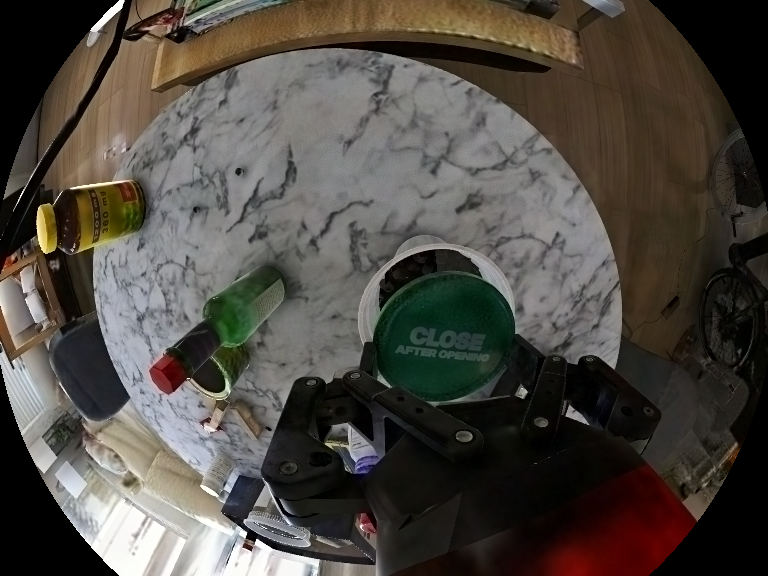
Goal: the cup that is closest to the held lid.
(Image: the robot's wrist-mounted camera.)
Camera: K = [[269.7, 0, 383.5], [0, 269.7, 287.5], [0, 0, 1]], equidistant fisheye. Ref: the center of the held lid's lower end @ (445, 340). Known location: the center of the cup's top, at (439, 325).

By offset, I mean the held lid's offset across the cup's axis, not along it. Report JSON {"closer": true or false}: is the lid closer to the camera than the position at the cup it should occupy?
{"closer": false}
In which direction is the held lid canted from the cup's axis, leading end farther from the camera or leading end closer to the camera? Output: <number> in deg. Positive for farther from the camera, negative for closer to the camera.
1
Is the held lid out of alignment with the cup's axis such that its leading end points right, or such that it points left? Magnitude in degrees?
4° left
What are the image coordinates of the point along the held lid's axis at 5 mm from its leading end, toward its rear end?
(446, 345)
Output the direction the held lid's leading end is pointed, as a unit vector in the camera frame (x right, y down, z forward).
[0.01, -0.32, 0.95]
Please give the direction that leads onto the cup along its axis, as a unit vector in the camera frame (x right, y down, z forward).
[0.06, -0.36, 0.93]
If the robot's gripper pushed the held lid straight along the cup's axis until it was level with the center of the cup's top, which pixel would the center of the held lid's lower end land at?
(444, 337)
